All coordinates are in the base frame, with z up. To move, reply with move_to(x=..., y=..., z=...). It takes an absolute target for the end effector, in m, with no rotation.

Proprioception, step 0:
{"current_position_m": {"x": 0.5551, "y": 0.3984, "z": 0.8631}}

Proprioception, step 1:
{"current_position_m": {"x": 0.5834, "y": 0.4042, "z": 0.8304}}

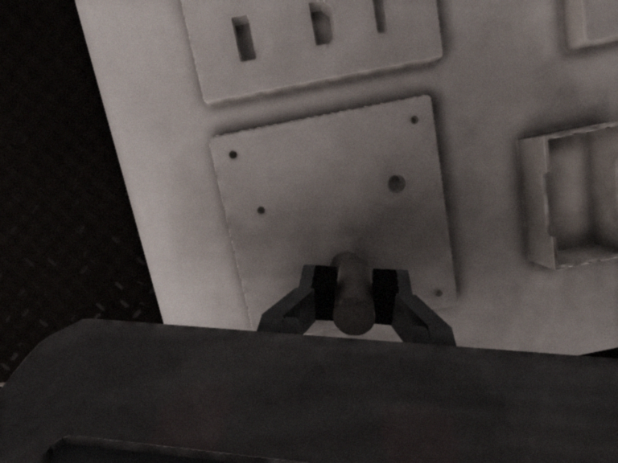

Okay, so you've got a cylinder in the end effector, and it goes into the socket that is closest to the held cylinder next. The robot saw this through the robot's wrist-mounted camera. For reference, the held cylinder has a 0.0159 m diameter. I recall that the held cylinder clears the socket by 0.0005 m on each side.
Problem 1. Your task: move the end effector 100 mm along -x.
move_to(x=0.4834, y=0.4042, z=0.8304)

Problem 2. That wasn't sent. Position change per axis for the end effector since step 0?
{"x": 0.0283, "y": 0.0058, "z": -0.0327}
